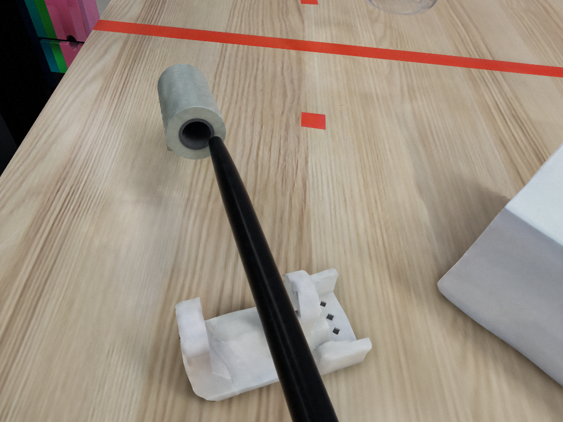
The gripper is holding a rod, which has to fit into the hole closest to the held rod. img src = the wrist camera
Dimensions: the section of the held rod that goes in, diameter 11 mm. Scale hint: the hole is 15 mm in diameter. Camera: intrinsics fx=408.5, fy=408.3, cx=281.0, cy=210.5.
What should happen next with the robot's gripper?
Move the rod 0.80 cm to the left and 0.18 cm toward the viewer. Then guide it straight in.

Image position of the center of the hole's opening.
[196, 134]

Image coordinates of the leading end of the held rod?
[214, 140]

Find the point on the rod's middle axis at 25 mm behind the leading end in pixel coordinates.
[224, 167]

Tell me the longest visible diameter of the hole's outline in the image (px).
29

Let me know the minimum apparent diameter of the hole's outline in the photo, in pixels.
25

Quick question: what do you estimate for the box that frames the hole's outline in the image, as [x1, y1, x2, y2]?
[182, 121, 210, 146]

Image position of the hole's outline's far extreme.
[200, 146]

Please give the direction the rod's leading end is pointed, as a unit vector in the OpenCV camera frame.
[-0.30, -0.64, 0.71]

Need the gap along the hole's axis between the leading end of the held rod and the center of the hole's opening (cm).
0.75

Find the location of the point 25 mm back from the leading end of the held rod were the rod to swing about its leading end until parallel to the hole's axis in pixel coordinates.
[223, 166]

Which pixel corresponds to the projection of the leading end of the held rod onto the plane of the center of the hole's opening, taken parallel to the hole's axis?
[212, 133]
